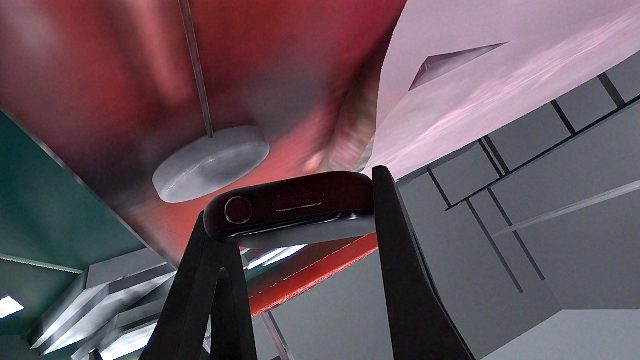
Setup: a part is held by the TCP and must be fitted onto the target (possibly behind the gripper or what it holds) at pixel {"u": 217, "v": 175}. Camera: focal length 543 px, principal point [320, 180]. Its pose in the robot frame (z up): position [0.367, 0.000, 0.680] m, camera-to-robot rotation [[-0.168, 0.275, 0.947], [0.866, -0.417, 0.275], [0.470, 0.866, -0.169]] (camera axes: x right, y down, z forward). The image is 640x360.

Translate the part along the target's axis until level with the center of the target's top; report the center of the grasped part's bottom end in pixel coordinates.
[278, 150]
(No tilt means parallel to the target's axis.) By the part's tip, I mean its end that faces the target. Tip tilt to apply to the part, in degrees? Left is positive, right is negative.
+21°
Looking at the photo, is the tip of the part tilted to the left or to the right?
To the right.
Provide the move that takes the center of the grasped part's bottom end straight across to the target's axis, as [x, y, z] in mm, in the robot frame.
[-2.5, -17.3, 0.0]
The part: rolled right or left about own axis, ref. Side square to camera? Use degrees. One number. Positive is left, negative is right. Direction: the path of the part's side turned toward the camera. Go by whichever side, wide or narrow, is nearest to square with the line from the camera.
+17
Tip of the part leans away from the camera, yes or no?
Yes
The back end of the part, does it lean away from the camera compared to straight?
No
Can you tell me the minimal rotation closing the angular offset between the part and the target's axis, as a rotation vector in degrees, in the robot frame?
[-21, -1, 0]
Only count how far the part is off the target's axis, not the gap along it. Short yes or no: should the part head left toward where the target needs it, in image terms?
Yes
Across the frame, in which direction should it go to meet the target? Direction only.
left
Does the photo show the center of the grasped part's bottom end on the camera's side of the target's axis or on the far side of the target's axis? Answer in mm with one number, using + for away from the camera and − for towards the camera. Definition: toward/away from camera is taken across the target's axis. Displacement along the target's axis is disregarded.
+5.5
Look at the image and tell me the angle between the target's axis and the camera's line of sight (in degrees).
75
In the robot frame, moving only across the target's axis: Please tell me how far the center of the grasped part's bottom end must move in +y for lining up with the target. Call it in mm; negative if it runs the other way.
-17.3
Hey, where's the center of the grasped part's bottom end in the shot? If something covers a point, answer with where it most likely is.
[299, 191]
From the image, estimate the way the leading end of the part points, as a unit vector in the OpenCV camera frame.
[-0.12, -0.97, 0.23]
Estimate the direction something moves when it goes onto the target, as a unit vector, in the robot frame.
[0.00, 0.00, -1.00]
